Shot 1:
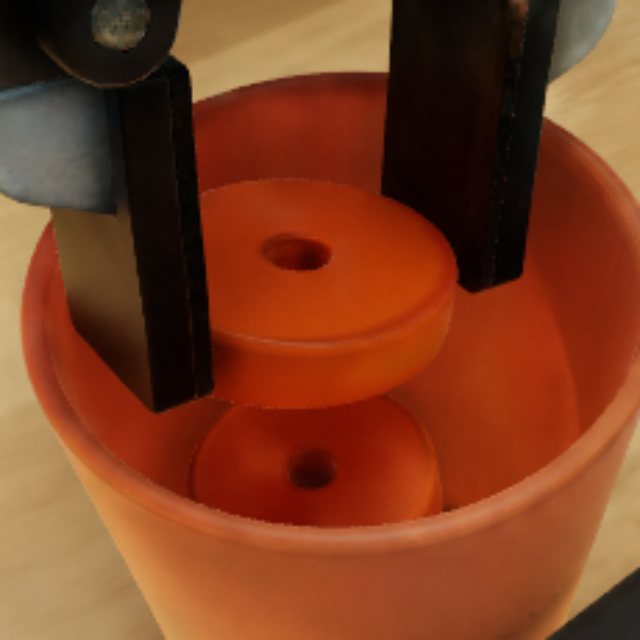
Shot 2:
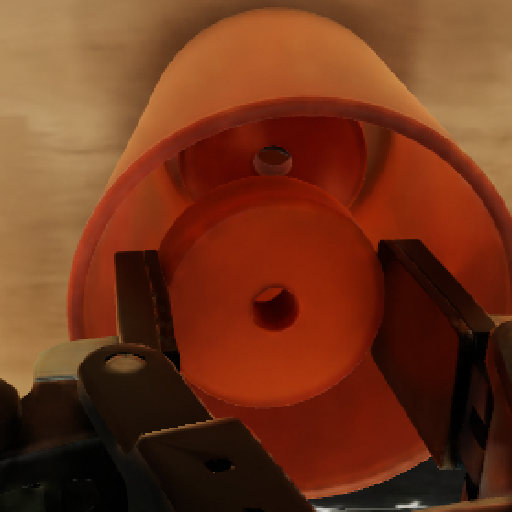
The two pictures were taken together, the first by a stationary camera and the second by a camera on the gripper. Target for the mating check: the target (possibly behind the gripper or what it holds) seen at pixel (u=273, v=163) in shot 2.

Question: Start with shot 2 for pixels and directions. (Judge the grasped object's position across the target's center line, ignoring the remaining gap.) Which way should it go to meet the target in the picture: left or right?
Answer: Right
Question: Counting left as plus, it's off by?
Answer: 4 mm
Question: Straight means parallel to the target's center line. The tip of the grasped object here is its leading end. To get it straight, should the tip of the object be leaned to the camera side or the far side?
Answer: Lean it 7° to the camera side.
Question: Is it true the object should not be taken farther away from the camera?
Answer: Yes
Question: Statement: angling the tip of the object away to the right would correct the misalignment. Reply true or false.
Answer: true
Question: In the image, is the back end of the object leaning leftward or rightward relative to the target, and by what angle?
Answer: Rightward, 10°
